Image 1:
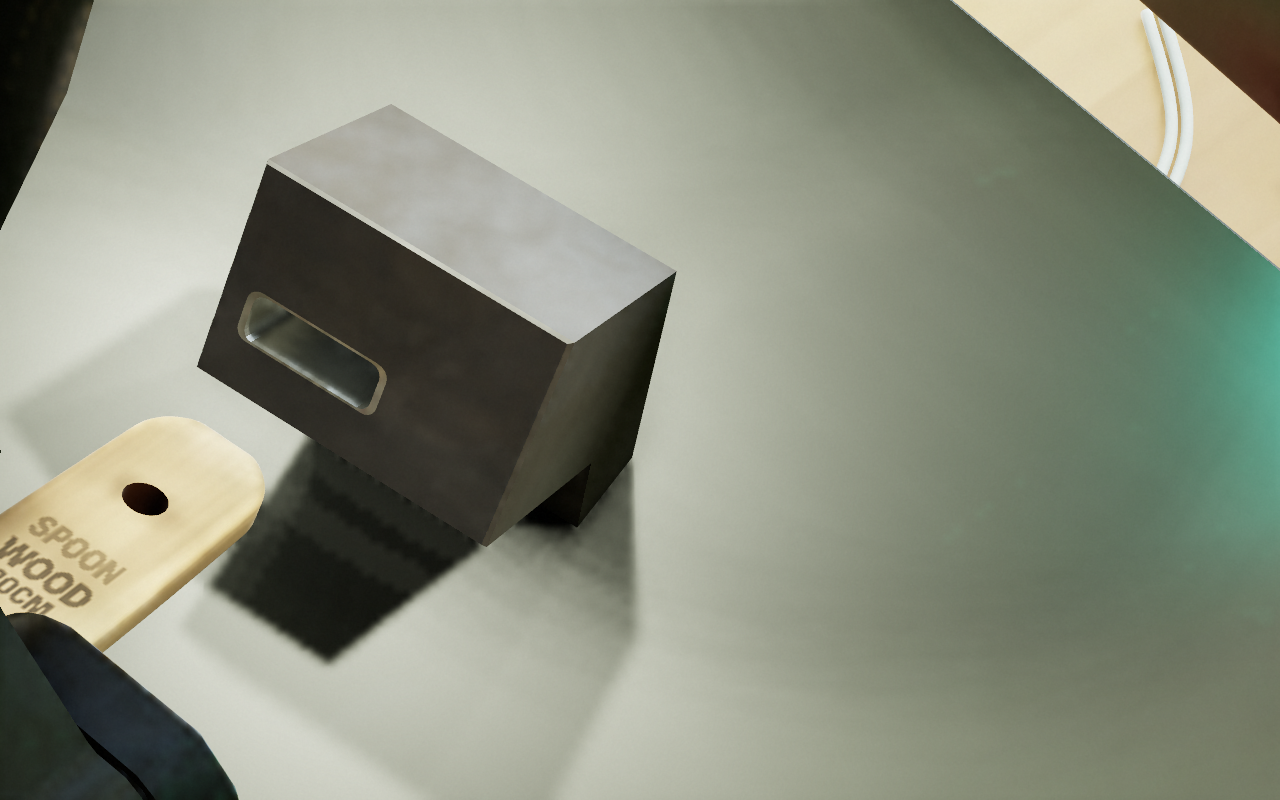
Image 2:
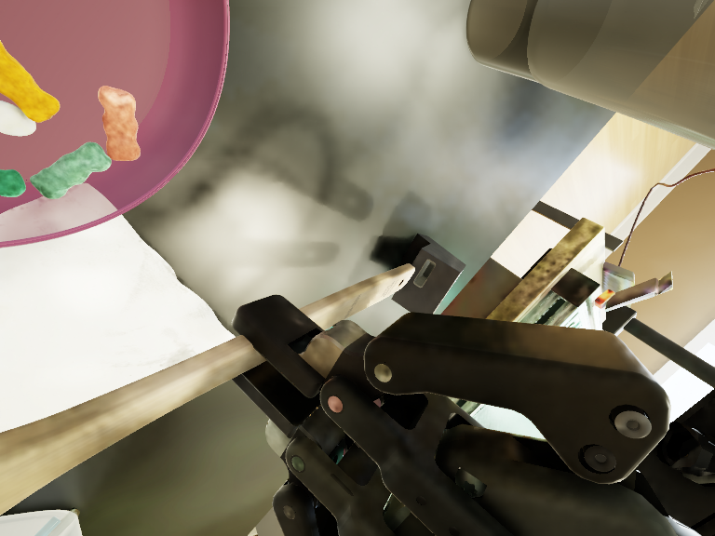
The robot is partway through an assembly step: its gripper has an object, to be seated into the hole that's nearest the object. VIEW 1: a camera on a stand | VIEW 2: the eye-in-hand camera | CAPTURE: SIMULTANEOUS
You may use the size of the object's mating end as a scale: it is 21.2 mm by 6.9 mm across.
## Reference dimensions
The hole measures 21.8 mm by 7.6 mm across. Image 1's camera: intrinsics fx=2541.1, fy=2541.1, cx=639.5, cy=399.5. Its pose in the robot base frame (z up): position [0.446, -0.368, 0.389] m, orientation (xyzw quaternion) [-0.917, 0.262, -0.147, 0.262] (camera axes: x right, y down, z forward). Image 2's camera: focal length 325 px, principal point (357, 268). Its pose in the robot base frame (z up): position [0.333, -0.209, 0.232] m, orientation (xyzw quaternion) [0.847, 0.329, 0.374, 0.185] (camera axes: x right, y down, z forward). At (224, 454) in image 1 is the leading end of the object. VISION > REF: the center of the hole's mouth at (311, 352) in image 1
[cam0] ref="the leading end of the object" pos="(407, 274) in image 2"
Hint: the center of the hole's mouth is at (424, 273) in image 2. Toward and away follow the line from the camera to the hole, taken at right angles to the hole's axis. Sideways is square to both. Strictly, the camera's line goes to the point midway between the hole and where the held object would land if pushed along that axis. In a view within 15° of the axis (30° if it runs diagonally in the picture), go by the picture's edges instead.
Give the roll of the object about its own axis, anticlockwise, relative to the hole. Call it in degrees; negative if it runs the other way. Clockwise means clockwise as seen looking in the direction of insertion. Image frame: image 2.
-3

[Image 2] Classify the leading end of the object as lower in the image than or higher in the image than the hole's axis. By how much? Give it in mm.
2.6 mm higher

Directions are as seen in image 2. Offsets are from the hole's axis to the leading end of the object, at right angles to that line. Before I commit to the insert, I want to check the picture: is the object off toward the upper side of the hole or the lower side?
It's off toward the upper side in the picture.

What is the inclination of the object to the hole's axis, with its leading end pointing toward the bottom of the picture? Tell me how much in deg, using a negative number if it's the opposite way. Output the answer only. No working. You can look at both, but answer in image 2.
1
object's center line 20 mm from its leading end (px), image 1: (139, 516)
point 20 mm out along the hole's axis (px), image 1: (234, 398)
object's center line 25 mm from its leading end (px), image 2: (395, 280)
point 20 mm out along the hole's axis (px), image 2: (418, 278)
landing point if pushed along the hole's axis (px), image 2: (414, 269)
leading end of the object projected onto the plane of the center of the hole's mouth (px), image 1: (302, 405)

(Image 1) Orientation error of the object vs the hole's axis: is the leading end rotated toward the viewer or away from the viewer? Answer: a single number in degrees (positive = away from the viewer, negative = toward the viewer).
-2

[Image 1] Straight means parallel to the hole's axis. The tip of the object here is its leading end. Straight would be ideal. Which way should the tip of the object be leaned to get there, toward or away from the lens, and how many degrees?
Away from the lens, 2°
